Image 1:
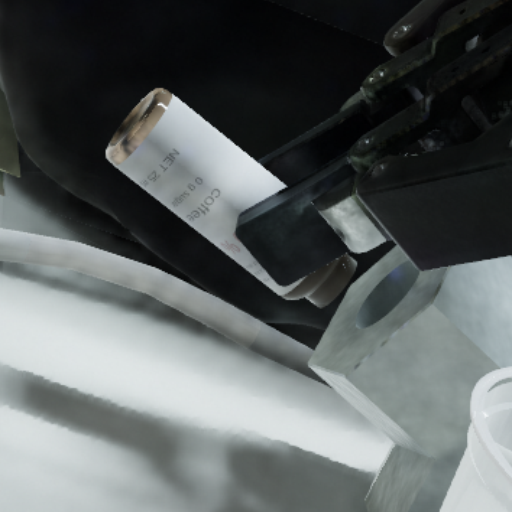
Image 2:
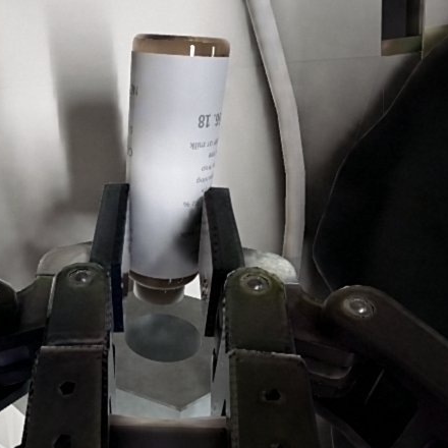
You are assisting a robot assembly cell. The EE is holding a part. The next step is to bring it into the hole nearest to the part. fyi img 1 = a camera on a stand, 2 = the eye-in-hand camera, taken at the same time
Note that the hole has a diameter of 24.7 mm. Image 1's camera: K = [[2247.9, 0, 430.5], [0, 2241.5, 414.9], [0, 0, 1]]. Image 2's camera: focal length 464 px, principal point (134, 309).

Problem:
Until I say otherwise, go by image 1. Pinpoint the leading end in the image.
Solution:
(337, 284)
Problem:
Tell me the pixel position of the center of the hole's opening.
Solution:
(388, 293)
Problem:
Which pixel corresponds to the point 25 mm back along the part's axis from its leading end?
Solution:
(265, 227)
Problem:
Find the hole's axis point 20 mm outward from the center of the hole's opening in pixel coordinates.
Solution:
(335, 244)
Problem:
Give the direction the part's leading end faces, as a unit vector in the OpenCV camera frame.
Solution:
[0.74, 0.59, 0.33]
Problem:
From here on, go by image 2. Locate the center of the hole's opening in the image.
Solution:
(162, 336)
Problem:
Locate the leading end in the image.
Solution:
(158, 292)
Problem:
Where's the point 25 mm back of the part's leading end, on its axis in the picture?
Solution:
(165, 216)
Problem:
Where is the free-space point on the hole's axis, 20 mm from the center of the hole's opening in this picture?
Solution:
(169, 282)
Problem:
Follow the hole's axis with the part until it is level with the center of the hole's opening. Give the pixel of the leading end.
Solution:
(155, 322)
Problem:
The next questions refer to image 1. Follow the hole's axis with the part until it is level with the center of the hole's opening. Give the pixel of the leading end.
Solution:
(368, 312)
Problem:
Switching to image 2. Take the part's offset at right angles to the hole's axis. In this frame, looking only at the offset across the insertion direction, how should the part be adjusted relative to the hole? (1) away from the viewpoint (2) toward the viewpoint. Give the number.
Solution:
2
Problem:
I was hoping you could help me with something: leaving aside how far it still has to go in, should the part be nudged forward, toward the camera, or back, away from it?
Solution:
forward
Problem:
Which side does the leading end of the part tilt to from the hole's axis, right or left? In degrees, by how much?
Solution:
right, 1 degree
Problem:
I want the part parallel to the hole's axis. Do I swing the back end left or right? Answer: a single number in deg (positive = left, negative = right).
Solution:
-1
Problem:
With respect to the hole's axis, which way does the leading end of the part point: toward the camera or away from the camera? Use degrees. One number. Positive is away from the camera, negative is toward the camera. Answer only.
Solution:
-4
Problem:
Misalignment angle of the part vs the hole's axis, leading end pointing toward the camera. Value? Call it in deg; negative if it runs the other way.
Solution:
4
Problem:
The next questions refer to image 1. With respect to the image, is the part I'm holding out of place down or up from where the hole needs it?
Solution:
down
